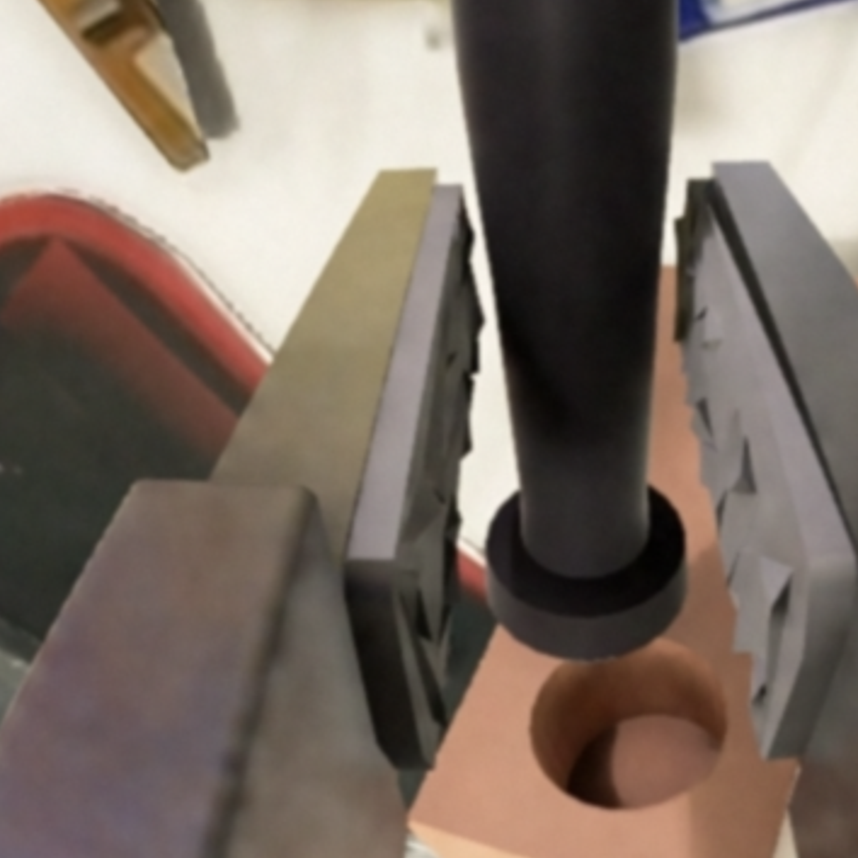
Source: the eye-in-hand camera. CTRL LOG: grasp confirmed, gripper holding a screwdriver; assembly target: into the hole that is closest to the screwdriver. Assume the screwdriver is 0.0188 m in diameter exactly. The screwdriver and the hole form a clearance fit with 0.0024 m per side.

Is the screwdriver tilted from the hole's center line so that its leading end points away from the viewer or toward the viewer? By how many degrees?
Toward, 2.3 degrees

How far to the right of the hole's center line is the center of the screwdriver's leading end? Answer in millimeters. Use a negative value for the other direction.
0
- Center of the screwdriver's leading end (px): (587, 594)
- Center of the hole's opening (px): (627, 719)
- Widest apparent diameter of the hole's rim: 201 px
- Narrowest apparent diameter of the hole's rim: 173 px
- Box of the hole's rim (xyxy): [528, 635, 728, 809]
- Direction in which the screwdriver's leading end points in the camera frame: [0.04, 0.85, 0.53]
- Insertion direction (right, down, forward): [0.19, 0.79, 0.58]
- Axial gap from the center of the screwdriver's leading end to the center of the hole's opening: 28 mm
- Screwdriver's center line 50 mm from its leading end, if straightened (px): (449, 129)
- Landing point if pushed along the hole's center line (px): (626, 717)
